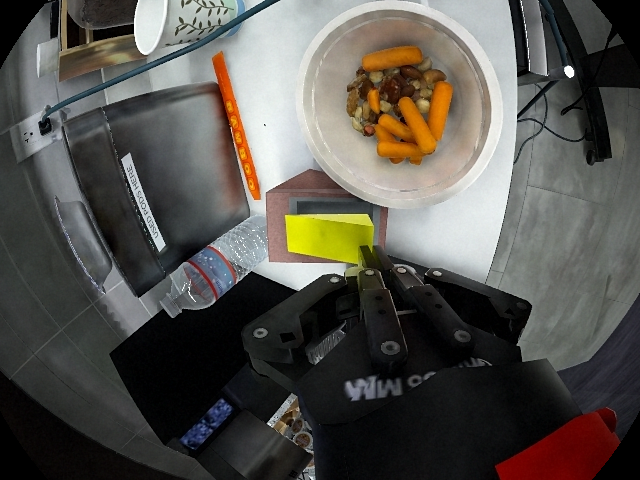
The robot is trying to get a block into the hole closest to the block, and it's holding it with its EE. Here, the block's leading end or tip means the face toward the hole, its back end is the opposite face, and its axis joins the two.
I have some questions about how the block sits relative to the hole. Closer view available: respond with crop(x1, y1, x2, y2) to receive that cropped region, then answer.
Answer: crop(260, 160, 410, 310)
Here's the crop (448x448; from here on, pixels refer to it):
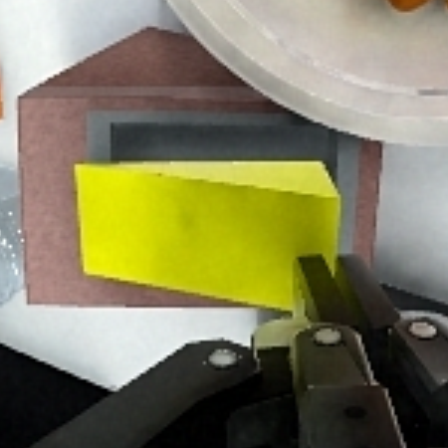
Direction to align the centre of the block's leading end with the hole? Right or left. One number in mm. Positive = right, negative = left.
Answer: 8.3
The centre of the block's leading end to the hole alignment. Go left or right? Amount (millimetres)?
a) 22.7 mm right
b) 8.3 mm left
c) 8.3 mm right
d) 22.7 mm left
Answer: c
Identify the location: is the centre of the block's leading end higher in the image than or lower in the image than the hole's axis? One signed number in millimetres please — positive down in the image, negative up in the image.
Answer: 0.6
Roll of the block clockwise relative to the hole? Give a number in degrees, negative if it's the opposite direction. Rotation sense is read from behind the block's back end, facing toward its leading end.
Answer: -1
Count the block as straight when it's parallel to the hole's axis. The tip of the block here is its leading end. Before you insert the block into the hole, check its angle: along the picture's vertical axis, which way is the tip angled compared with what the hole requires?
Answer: Up
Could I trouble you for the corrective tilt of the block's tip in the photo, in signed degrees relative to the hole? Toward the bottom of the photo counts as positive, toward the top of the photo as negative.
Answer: +5°
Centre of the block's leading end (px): [199, 217]
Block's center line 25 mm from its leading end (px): [202, 259]
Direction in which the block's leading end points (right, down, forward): [0.00, -0.40, 0.92]
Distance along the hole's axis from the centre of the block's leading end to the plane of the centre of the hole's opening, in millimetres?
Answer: Can't tell exactly when looking along the axis: probably 19 to 42 mm. A look from the side would settle it.
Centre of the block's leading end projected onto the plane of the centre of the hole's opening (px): [196, 186]
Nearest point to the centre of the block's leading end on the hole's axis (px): [232, 215]
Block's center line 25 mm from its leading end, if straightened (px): [202, 250]
